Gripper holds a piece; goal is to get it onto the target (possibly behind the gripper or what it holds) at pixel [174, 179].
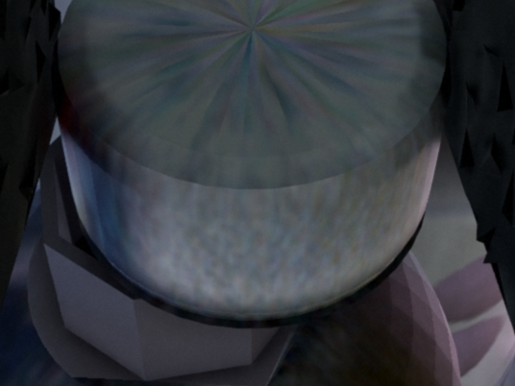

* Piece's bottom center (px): [251, 174]
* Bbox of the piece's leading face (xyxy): [74, 50, 427, 327]
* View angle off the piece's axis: 38°
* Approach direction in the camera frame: [-0.01, 0.65, 0.76]
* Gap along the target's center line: 3 mm
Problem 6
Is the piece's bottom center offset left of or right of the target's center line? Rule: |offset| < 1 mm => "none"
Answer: Right
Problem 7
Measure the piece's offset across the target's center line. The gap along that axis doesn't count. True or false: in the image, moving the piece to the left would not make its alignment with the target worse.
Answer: True
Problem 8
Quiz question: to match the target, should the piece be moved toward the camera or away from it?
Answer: Away from it
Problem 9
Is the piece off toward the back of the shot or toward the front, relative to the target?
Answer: Toward the front
